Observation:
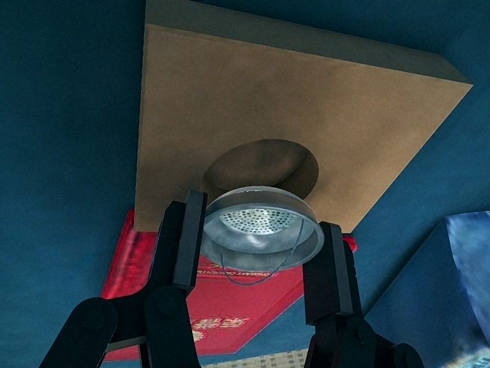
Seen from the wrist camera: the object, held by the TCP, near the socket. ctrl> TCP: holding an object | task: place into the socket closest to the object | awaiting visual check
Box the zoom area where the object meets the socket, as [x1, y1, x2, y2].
[150, 100, 360, 310]
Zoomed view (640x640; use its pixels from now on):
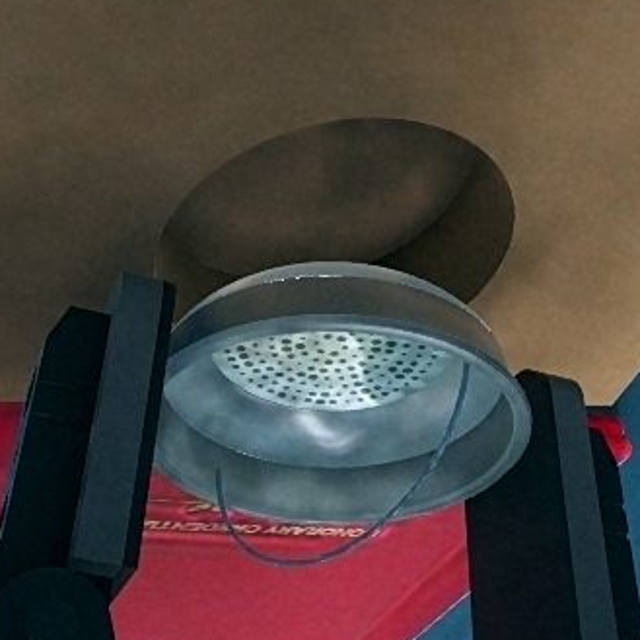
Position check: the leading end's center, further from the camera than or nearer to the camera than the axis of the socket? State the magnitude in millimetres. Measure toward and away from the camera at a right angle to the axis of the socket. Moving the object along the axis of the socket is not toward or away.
5 mm further
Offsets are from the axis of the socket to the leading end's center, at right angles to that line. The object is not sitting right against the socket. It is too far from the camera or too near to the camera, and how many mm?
Too far from the camera, by 5 mm.
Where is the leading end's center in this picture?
[330, 343]
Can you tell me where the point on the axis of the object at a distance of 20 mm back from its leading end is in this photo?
[330, 473]
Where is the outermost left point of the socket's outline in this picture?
[161, 303]
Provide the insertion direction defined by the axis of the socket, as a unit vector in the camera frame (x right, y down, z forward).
[-0.17, -0.74, 0.65]
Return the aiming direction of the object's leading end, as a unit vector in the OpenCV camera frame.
[0.02, -0.77, 0.64]
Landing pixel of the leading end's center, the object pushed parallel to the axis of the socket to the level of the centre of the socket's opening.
[316, 284]
